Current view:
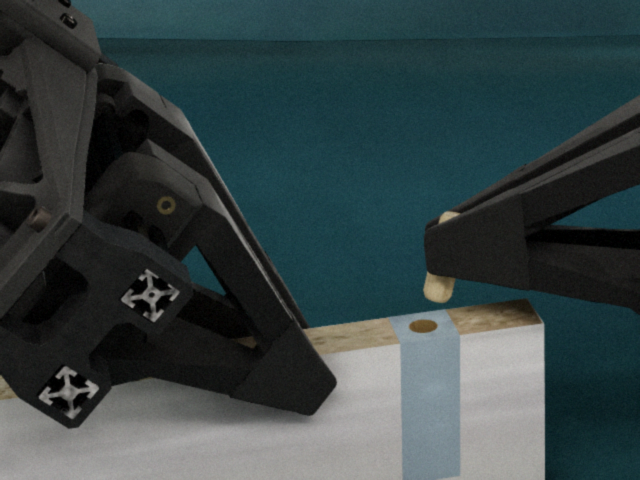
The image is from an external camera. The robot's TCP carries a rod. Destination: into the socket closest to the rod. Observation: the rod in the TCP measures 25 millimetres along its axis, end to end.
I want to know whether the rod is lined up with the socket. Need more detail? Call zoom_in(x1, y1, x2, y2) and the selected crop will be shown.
zoom_in(350, 190, 540, 380)
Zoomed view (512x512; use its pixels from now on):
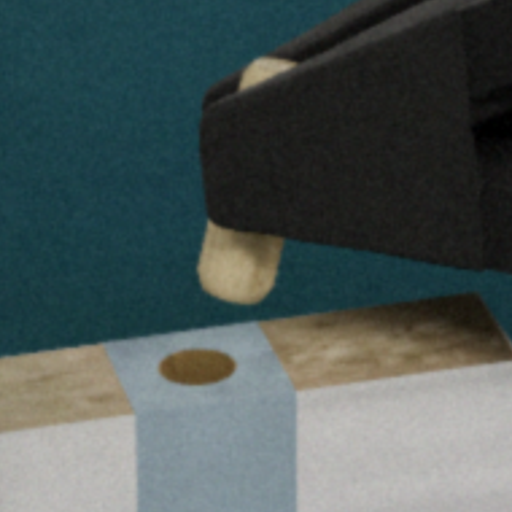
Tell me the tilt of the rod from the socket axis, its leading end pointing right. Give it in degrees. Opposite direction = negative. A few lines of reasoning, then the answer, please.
Leading end at (232, 291)
20 mm back along its center line: (273, 112)
If it were straight, that would be at (223, 117)
The difference has a component of 50.5 px right
At about 9.78 px/mm, that's 50.5 / 9.78 = 5.2 mm
Its rear end leans asin(5.2 / 20) = 15° that way, so its leading end points left
=> -15
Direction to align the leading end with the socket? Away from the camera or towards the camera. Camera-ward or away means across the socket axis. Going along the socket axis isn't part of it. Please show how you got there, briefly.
Leading end at (232, 291), socket at (197, 367)
Gap along the axis ≈ 4.7 mm
Pushed straight in, it lands at (233, 331)
Its miss has a component of 33.7 px away from the camera
Scale that way ≈ 4.5 px/mm
Offset = 33.7 / 4.5 = 7.5 mm
=> Towards
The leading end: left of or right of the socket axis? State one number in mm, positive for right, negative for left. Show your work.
Leading end at (232, 291), socket at (197, 367)
Gap along the axis ≈ 4.7 mm
Pushed straight in, it lands at (233, 331)
Its miss has a component of 38.4 px right
Scale that way ≈ 9.66 px/mm
Offset = 38.4 / 9.66 = 4.0 mm
=> 4.0
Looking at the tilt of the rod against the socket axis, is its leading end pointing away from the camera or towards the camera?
Towards
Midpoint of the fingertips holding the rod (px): (257, 85)
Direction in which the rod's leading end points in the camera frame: [-0.20, 0.93, 0.30]
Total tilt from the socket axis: 17°
